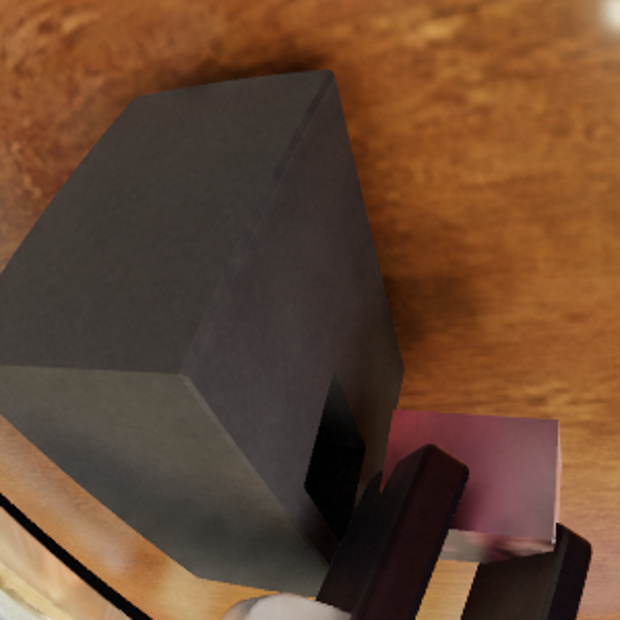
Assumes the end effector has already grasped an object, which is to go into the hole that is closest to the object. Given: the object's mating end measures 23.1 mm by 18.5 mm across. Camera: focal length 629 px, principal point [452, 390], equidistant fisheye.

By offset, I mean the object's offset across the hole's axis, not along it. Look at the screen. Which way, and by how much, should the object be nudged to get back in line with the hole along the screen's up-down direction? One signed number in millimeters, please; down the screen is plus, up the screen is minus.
-3.0 mm
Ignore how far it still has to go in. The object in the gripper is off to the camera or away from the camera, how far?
Away from the camera, 7.8 mm.
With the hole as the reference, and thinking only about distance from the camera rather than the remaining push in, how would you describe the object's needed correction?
Closer to the camera
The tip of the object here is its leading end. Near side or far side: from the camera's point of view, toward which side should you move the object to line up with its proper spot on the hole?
Near side
